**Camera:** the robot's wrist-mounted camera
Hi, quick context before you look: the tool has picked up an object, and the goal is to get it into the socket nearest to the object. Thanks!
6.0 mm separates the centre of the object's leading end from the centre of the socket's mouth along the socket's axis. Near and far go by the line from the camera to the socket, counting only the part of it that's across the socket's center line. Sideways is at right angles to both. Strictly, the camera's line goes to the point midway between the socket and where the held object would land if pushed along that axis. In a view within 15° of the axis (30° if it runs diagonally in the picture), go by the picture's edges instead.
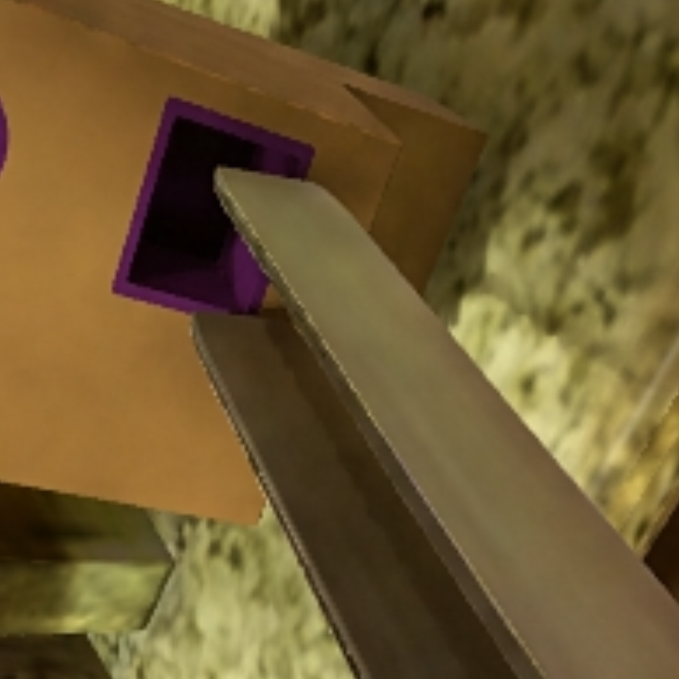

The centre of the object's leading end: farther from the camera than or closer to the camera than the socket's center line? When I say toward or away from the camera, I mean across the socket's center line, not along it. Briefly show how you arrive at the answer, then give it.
Leading end at (253, 254), socket at (213, 220)
Gap along the axis ≈ 6.0 mm
Pushed straight in, it lands at (244, 240)
Its miss has a component of 33.2 px farther from the camera
Scale that way ≈ 6.37 px/mm
Offset = 33.2 / 6.37 = 5.2 mm
Answer: Farther

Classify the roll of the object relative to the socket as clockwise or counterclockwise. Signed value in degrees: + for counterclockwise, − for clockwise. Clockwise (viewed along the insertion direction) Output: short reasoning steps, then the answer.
Across its leading end, its midline runs from (200, 247) to (304, 262)
Matched to the socket, that would run from (202, 239) to (302, 269)
So it's rolled about 8° counterclockwise
Answer: 8

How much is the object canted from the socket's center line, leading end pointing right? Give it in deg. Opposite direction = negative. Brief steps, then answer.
Leading end at (253, 254)
50 mm back along its center line: (348, 403)
If it were straight, that would be at (347, 405)
The difference has a component of 2.1 px right
At about 8.12 px/mm, that's 2.1 / 8.12 = 0.3 mm
Its back end leans asin(0.3 / 50) = 0° that way
Answer: 0

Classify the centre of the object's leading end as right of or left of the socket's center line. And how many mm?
Right, 2.5 mm
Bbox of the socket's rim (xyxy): [125, 114, 301, 315]
